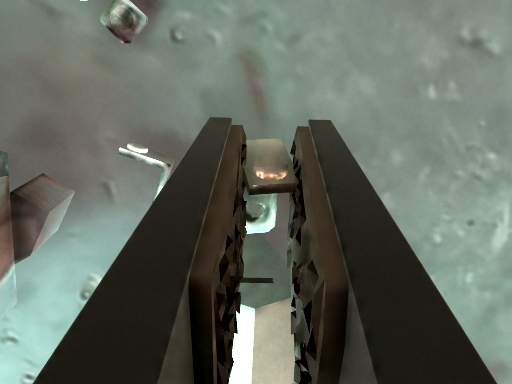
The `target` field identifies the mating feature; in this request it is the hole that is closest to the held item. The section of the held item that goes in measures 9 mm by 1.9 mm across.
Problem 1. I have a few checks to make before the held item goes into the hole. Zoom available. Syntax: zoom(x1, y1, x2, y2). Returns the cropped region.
zoom(70, 50, 330, 310)
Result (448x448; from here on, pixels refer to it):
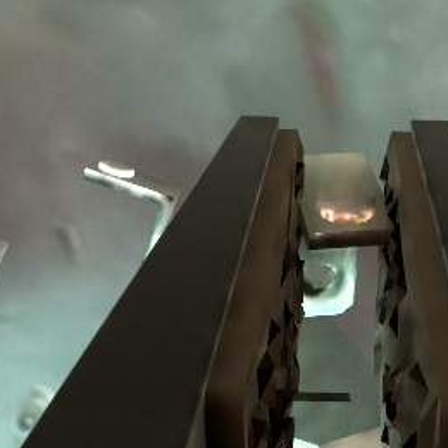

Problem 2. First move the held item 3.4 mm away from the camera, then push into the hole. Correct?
Not yet. Tilt the held item's back end 19.6° away from the camera, pivoting on its leading end. Roll it 9.3° clockwise, as seen from its back end. Then make that move, and slide it straight in.

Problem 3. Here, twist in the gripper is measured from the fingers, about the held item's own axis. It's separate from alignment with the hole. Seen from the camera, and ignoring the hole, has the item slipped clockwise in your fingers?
No

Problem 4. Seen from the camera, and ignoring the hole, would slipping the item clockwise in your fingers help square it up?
Yes

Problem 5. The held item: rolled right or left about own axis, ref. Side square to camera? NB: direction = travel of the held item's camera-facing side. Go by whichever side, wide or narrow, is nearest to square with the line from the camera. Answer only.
right

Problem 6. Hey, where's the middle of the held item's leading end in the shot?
(315, 310)

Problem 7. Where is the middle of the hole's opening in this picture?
(315, 396)

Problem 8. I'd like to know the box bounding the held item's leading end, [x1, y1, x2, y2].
[279, 302, 352, 318]

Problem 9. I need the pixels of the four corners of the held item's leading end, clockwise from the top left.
(279, 308), (348, 302), (352, 312), (281, 318)

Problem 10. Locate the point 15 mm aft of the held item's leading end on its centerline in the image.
(322, 212)

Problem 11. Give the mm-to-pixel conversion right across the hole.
7.4

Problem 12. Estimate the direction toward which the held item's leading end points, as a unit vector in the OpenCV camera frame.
[-0.06, 0.80, 0.59]

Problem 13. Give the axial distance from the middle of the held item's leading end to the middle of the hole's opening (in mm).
13.9

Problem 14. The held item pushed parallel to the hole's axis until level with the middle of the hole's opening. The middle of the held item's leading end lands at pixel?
(311, 408)

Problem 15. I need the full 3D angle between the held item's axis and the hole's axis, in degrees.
19.6
